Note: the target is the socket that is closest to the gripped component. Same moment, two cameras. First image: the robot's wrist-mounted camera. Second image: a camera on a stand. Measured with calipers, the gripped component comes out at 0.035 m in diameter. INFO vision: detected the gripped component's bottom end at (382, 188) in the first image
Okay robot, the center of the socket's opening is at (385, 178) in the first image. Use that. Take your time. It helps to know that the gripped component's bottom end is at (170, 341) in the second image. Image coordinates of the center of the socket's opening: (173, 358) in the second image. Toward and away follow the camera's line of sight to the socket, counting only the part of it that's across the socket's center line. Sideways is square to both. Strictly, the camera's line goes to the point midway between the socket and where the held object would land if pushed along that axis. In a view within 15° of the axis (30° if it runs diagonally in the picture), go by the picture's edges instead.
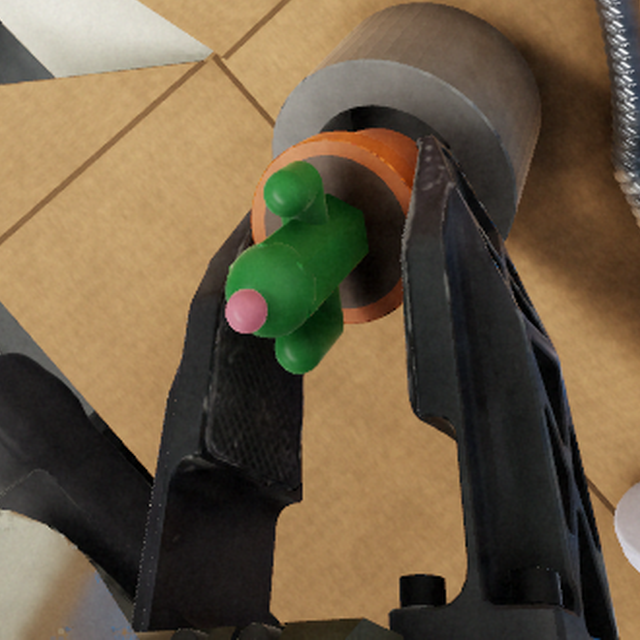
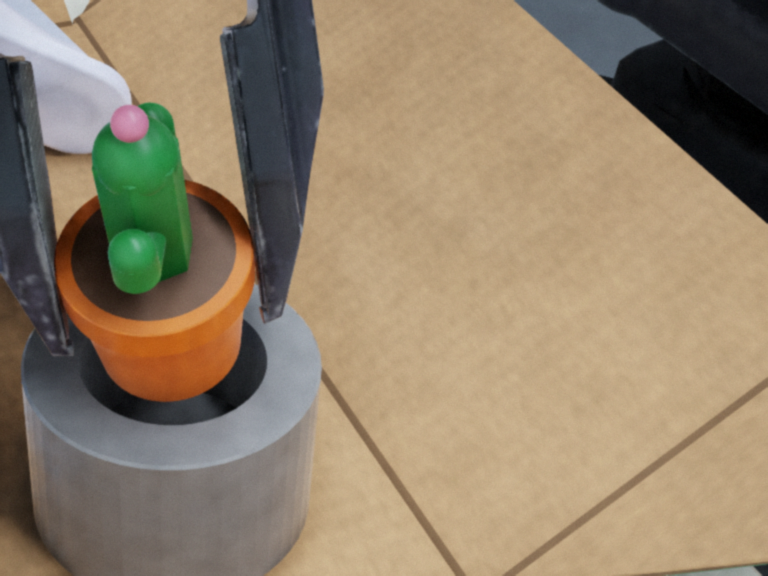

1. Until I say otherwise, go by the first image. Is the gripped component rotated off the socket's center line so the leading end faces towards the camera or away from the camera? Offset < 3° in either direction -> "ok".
away

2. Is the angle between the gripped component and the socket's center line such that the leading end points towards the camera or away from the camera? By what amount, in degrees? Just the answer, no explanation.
away, 14°

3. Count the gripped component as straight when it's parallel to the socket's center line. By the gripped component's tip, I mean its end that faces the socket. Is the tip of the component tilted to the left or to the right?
The tip is tilted to the right.

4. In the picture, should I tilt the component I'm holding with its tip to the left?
Yes

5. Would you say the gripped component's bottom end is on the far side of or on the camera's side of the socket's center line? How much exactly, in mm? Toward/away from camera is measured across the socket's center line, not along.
camera's side, 0.3 mm

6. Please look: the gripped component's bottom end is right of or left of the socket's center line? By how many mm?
right, 0.5 mm
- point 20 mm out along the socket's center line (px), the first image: (354, 229)
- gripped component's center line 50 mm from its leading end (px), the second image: (139, 176)
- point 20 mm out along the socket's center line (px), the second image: (173, 279)
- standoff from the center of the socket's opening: 4.2 mm
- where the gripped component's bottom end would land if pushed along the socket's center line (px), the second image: (170, 357)
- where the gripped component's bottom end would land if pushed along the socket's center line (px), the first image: (388, 178)
